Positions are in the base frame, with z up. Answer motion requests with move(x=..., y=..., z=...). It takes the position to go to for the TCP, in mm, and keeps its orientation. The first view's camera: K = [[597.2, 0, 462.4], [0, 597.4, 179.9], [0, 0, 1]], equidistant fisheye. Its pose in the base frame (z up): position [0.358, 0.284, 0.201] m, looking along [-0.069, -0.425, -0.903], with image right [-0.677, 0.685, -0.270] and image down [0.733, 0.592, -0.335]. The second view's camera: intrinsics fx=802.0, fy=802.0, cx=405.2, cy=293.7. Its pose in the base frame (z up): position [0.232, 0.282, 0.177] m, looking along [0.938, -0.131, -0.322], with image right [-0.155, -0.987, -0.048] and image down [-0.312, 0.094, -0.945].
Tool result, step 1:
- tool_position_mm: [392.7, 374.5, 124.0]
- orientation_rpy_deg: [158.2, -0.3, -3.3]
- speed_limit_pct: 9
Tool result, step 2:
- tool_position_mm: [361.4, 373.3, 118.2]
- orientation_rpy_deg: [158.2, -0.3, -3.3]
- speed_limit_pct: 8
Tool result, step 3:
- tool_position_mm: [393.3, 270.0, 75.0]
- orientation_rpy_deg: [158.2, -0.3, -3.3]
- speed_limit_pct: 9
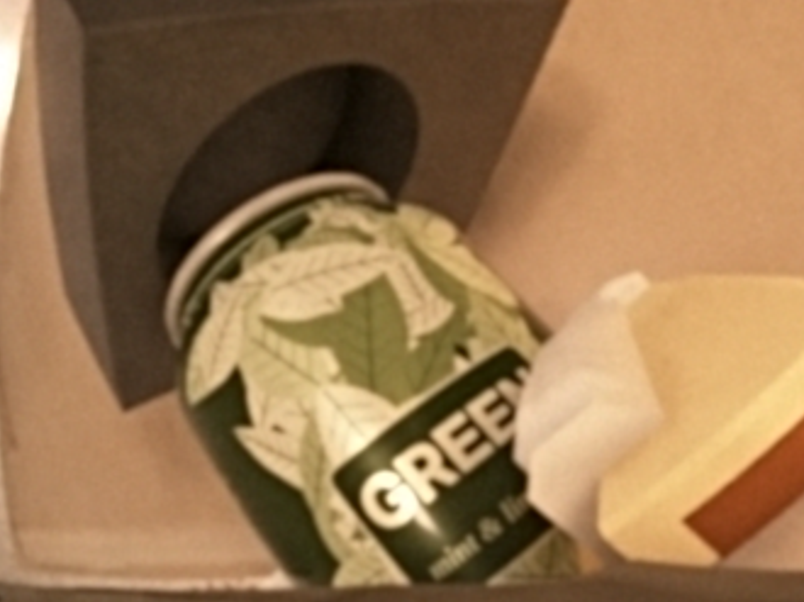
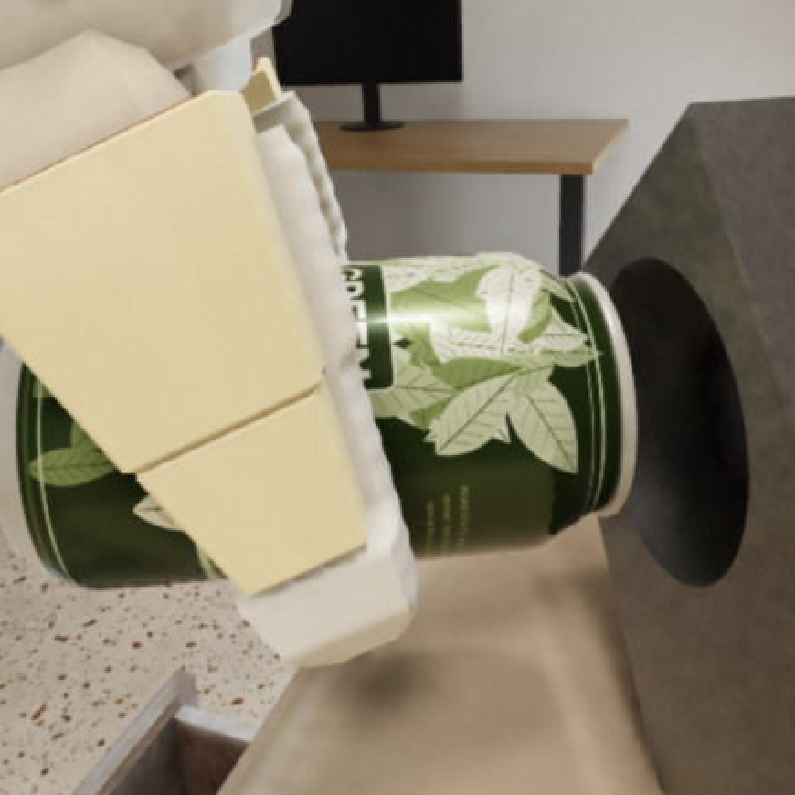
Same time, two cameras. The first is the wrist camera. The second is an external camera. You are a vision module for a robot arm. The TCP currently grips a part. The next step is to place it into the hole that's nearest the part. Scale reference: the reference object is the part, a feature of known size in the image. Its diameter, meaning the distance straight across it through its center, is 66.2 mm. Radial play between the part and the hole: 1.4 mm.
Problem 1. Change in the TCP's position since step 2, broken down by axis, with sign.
[31.9, -103.3, -43.2]

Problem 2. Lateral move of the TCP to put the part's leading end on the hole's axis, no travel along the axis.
move(x=380.3, y=270.0, z=73.8)
